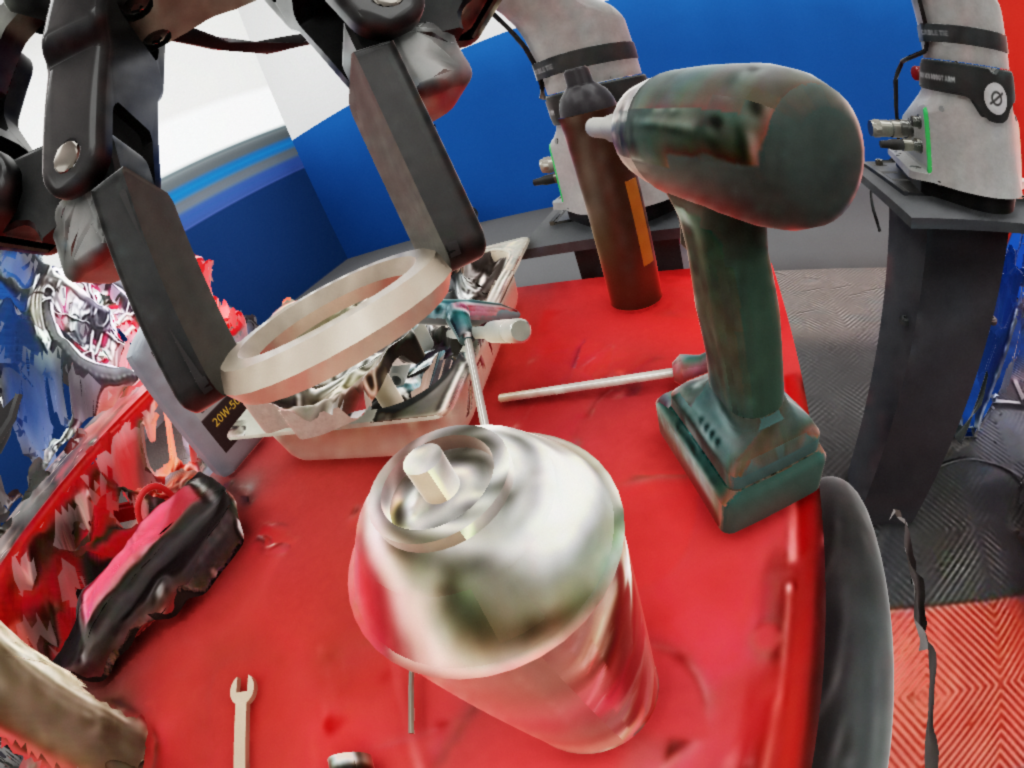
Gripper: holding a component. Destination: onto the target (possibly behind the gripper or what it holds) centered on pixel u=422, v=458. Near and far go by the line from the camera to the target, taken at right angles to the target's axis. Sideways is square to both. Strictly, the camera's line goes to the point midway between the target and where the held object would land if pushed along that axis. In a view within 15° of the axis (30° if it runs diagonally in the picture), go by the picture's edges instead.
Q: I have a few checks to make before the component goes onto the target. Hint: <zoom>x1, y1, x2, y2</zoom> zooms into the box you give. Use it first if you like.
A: <zoom>160, 200, 540, 580</zoom>
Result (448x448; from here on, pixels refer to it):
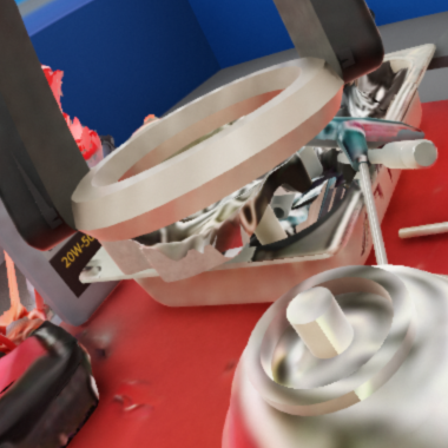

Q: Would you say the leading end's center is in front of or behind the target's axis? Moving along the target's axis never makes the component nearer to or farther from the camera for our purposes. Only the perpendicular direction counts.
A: behind

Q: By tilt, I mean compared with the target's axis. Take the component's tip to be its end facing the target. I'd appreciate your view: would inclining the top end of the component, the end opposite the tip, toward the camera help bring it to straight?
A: Yes

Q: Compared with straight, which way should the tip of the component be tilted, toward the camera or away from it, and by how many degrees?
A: Away from the camera, 4°

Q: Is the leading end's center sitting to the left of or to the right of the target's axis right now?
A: left

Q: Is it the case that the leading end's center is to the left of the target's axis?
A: yes

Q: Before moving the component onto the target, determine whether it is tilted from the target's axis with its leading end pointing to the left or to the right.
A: left

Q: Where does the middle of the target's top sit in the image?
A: (308, 304)

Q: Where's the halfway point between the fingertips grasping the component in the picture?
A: (211, 156)

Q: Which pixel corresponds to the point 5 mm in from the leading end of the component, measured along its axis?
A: (195, 123)

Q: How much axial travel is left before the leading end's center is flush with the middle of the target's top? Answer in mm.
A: 27.6 mm

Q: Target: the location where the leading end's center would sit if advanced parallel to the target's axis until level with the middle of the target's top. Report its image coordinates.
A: (298, 299)
